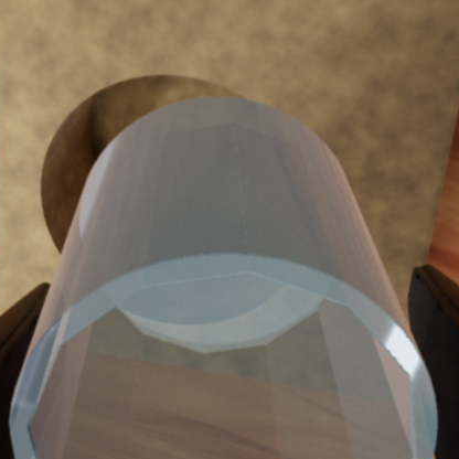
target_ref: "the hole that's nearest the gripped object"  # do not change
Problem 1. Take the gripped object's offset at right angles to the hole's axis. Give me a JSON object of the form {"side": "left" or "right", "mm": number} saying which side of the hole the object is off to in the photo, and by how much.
{"side": "right", "mm": 10.6}
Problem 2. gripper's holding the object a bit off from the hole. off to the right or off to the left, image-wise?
to the right
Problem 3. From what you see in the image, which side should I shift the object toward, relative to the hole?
The left
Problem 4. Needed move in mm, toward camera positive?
-4.1 mm
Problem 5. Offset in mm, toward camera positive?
4.1 mm
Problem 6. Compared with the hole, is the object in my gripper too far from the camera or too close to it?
It's too close to the camera.
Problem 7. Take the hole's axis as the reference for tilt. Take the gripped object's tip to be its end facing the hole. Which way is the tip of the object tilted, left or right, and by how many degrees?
Left, 9 degrees
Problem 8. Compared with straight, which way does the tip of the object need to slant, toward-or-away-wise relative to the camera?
Toward the camera
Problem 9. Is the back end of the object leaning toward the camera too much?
Yes
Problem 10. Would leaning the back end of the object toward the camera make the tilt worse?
Yes
